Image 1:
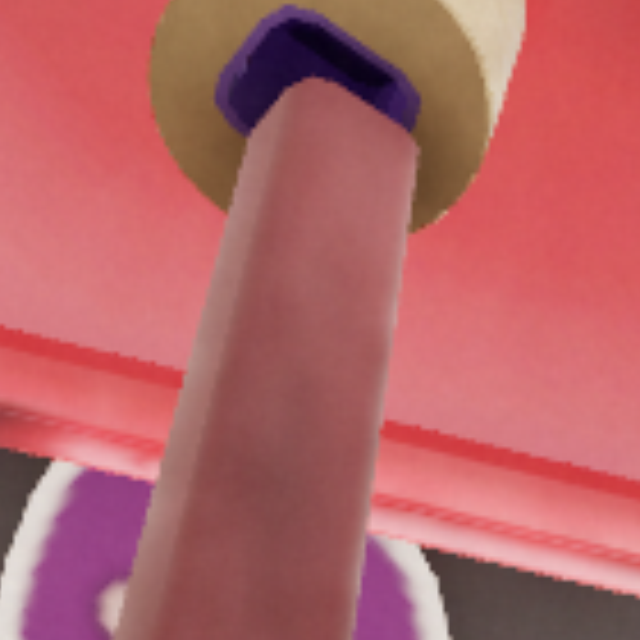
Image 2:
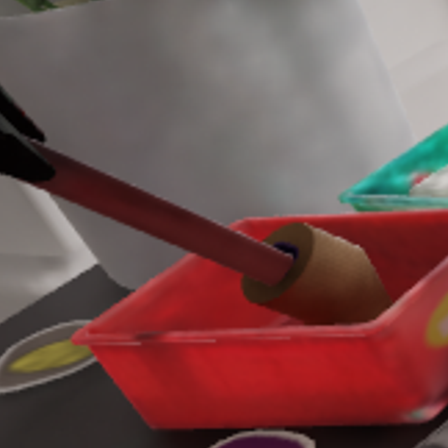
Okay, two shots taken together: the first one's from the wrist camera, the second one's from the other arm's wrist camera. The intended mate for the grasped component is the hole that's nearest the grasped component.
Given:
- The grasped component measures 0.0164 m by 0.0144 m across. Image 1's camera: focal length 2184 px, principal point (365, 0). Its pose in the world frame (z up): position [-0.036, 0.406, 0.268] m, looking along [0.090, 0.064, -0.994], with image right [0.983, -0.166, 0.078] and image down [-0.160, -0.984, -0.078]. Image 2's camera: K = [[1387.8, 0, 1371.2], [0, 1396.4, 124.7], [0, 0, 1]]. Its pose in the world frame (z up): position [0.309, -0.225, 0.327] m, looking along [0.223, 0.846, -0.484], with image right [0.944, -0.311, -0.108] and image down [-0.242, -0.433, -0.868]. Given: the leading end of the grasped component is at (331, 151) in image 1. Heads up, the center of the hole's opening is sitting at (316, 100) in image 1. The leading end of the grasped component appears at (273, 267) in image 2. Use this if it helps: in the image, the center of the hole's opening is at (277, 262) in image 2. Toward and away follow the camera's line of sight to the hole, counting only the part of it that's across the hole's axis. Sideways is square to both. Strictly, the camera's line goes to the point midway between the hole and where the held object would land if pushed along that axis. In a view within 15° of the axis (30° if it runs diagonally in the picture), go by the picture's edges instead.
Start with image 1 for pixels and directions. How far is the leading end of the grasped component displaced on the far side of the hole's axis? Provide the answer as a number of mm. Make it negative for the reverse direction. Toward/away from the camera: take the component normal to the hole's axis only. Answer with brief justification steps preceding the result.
Image 1: leading end at (331, 151), hole at (316, 100)
Image 2: leading end at (273, 267), hole at (277, 262)
Let g be the gap along the axis, d the offset away from image 1's camera, and s the offset to the right in image 1
s ≈ 3.8 mm
In image 1 it looks 4.2 mm out along the axis: 0.51 g + 0.86 d - 0.01 s = 4.2
In image 2 it looks 0.1 mm out along the axis: 0.85 g - 0.11 d - 0.52 s = 0.1
Solving: g = 2.9 mm, d = 3.2 mm
Answer: 3.2
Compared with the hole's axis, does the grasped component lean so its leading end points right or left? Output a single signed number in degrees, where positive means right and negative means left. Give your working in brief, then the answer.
Leading end at (331, 151)
50 mm back along its center line: (271, 448)
If it were straight, that would be at (208, 428)
The difference has a component of 65.8 px right
At about 11.53 px/mm, that's 65.8 / 11.53 = 5.7 mm
Its tail end leans asin(5.7 / 50) = 7° that way, so its leading end points left
Answer: -7
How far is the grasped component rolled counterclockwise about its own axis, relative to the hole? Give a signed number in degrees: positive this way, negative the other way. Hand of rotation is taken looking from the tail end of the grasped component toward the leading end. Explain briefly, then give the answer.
Across its leading end, its midline runs from (268, 110) to (393, 192)
Matched to the hole, that would run from (267, 112) to (394, 191)
So it's rolled about 2° clockwise
Answer: -2
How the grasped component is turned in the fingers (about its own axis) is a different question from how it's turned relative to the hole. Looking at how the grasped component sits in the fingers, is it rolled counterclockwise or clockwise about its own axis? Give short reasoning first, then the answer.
Across its leading end, its midline runs from (268, 110) to (393, 192)
Square in the fingers, that would run from (297, 90) to (365, 211)
So it's rolled about 28° counterclockwise
Answer: Counterclockwise
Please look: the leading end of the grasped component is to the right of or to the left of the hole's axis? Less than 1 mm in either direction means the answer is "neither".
Right
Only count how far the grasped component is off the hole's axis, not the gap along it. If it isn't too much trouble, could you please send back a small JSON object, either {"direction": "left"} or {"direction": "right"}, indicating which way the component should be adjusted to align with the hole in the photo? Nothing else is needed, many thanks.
{"direction": "left"}
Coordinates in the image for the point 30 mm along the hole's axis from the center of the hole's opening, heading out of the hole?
(247, 245)
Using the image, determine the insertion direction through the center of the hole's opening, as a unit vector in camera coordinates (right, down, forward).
[0.20, -0.42, 0.89]
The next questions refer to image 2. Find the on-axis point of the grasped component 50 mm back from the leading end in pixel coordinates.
(167, 221)
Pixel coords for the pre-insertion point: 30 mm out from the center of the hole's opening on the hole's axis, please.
(209, 235)
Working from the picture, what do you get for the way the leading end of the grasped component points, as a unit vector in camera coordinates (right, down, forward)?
[0.17, 0.46, 0.87]
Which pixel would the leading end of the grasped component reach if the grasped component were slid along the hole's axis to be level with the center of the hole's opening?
(279, 269)
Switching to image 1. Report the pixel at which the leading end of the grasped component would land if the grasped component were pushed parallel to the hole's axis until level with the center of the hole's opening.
(337, 139)
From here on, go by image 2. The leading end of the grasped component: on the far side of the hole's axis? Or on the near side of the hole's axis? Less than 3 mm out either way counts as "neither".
Near side
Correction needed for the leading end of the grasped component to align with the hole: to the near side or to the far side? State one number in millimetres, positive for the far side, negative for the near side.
4.4
